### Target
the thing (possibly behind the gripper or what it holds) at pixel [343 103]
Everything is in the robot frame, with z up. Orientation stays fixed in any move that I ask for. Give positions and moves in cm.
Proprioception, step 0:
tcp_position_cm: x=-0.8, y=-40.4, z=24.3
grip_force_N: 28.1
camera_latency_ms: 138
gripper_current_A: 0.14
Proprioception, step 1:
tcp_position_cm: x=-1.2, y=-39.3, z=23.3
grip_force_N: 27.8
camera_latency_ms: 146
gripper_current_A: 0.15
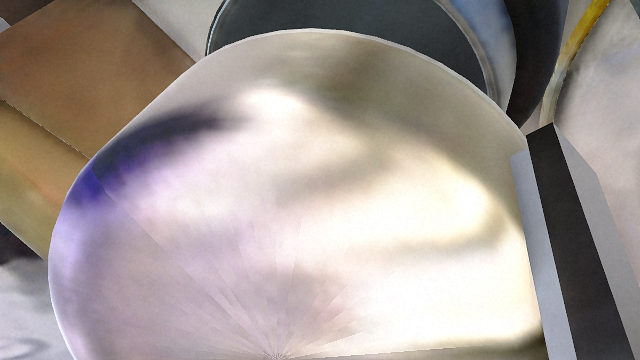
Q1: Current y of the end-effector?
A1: -39.3
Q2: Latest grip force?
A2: 27.8 N
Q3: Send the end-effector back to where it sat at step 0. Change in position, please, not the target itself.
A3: x=0.4, y=-1.1, z=1.0
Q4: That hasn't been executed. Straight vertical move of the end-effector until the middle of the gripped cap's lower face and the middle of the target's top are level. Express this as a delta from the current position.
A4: x=0.0, y=0.0, z=-3.4
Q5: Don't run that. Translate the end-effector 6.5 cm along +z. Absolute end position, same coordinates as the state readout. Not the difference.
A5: x=-1.2, y=-39.3, z=29.8
